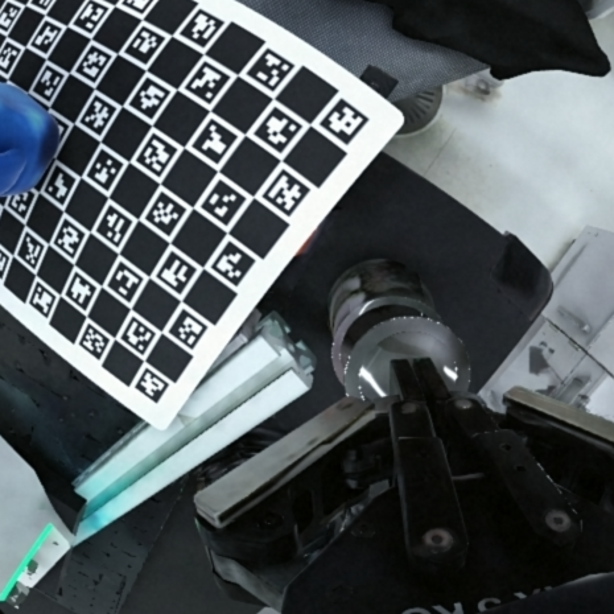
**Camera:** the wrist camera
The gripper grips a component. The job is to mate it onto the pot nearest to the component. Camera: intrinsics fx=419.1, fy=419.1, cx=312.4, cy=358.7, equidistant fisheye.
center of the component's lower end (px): (408, 377)
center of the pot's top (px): (392, 354)
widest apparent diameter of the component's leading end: 127 px
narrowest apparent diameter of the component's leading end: 116 px
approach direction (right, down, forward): [0.08, -0.41, 0.91]
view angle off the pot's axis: 24°
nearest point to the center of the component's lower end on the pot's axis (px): (395, 367)
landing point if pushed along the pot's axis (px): (404, 364)
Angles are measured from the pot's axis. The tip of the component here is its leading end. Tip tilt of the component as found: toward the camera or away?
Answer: As found, the tip is tilted 4° away from the camera.
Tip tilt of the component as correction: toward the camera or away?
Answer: As correction, the tip should be tilted 4° toward the camera.
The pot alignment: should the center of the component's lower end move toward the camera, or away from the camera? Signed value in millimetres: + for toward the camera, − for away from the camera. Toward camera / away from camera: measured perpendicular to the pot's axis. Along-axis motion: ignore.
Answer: +6.4
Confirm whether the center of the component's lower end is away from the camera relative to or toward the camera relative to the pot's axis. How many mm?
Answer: away, 6.4 mm
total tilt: 5°
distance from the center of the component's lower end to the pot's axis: 7.6 mm
